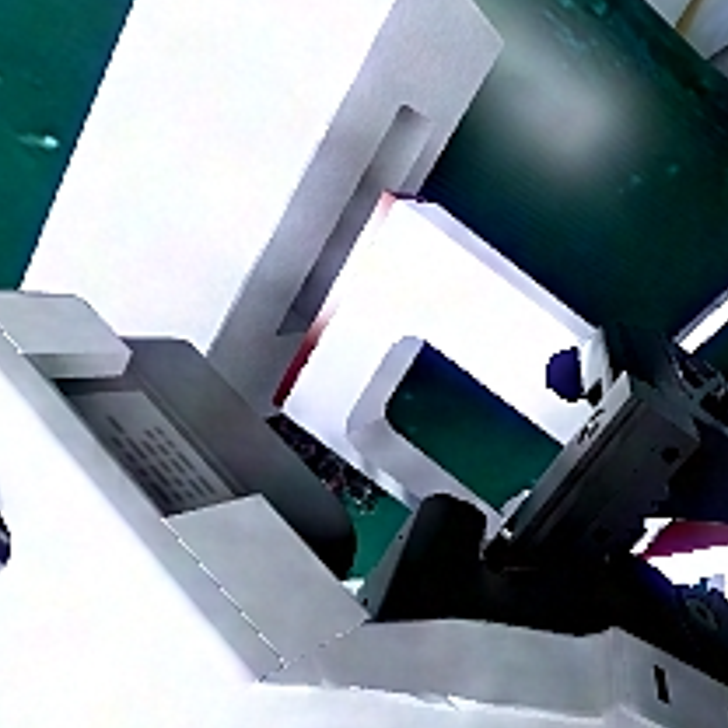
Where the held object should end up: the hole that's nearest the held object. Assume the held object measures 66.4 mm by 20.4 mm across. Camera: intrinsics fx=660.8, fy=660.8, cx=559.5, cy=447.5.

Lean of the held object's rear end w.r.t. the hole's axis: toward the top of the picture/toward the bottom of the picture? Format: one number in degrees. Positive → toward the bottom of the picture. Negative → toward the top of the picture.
1
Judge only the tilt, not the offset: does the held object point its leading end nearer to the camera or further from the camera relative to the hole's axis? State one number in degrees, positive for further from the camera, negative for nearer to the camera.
1
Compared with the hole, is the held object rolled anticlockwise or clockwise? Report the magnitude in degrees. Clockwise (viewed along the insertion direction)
Anticlockwise, 5°
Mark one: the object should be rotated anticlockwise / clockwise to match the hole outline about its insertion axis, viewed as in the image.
clockwise
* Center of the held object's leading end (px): x=344, y=300
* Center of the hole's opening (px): x=355, y=230
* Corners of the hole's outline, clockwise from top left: x=402, y=102, x=436, y=124, x=317, y=330, x=273, y=336
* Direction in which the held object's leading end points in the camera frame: [-0.78, -0.62, 0.01]
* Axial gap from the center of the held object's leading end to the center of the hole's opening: 10.2 mm
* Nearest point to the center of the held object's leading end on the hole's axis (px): x=385, y=253
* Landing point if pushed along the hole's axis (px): x=313, y=277
